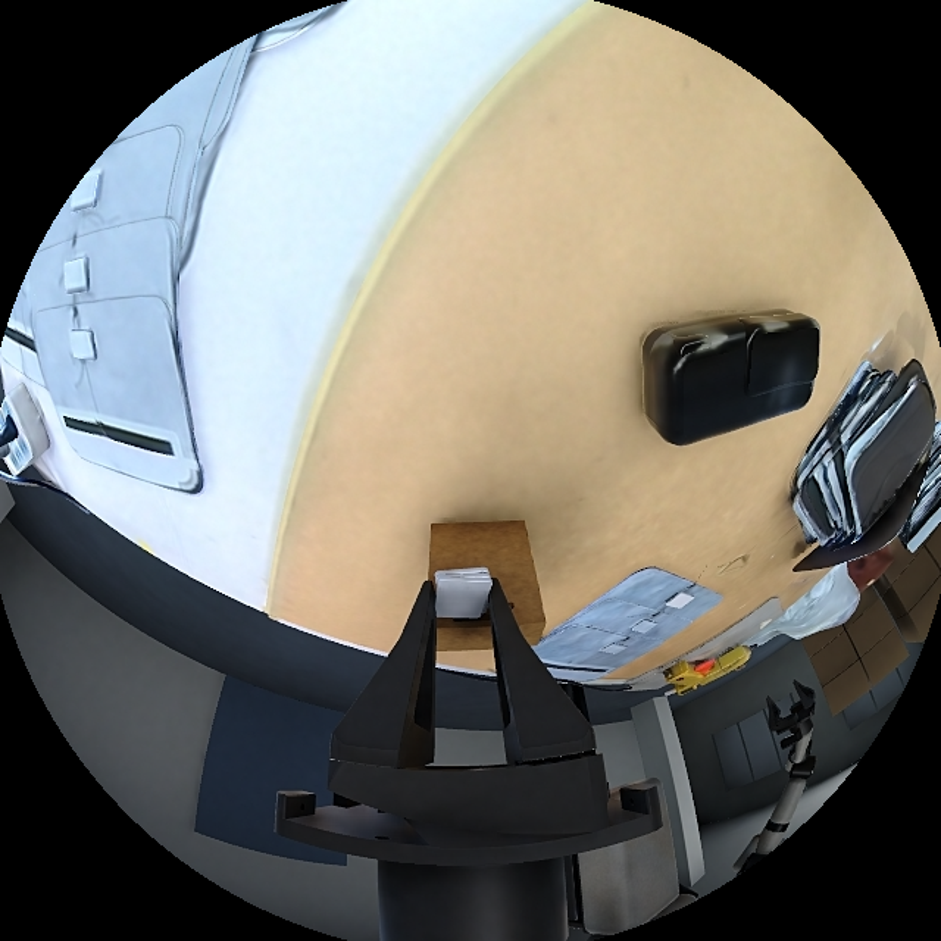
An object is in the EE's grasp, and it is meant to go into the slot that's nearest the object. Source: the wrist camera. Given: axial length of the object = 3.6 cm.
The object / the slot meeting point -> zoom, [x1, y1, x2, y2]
[360, 490, 560, 690]
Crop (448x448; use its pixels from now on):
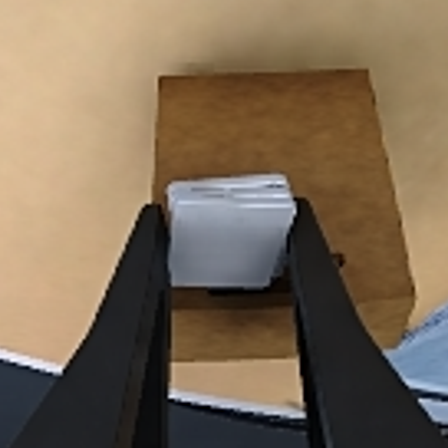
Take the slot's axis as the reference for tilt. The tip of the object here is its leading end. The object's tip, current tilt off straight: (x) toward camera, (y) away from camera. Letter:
y
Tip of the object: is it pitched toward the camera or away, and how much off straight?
Away, 4°
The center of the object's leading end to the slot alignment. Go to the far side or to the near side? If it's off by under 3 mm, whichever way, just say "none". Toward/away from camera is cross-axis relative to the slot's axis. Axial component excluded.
none
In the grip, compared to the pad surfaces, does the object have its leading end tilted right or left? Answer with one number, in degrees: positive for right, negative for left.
-3
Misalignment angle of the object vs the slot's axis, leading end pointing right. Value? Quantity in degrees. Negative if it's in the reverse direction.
-1
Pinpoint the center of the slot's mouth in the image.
[277, 274]
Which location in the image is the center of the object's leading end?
[231, 276]
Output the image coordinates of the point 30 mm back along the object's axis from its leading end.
[230, 203]
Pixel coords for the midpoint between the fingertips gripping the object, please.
[226, 215]
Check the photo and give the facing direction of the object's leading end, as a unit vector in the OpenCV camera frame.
[-0.01, 0.76, 0.65]
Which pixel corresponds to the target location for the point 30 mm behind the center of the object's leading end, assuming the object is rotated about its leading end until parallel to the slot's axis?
[228, 195]
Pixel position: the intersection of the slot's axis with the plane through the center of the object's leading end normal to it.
[277, 274]
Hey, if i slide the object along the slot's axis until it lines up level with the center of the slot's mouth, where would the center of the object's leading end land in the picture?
[231, 276]
